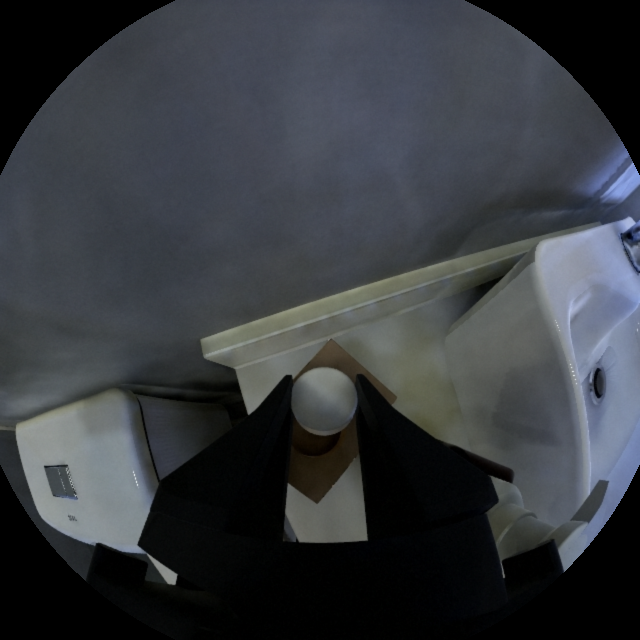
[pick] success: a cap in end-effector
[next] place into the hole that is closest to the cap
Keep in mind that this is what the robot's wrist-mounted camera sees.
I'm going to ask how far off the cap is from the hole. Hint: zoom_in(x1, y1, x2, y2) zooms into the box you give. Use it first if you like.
zoom_in(210, 330, 370, 490)
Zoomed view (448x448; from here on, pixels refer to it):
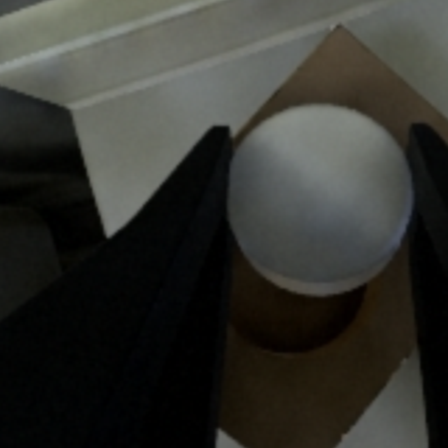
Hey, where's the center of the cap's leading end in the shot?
x=319, y=211
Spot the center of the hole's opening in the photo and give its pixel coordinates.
x=300, y=275
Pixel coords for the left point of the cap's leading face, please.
x=233, y=214
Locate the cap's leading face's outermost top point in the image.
x=319, y=132
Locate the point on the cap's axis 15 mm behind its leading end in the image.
x=318, y=188
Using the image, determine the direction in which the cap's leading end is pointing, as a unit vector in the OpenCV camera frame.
[0.02, 0.57, 0.82]
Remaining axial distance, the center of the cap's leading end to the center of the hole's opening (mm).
Hard to tell when looking along the axis: about 6 to 21 mm. A side view would help.
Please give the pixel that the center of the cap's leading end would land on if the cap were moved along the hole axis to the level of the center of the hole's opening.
x=296, y=219
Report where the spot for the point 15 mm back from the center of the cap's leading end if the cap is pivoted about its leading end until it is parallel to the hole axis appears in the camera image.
x=344, y=202
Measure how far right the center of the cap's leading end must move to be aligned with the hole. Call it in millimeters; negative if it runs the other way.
0.9
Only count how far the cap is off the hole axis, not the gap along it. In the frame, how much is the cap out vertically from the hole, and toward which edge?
11.5 mm, toward the top edge
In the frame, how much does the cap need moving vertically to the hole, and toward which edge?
11.5 mm, toward the bottom edge
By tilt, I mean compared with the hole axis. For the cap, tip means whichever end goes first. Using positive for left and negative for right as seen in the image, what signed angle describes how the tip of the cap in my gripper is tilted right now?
-15°
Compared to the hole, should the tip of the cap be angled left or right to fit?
Left.
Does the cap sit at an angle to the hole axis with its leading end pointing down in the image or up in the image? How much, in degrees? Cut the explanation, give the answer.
Down, 9°
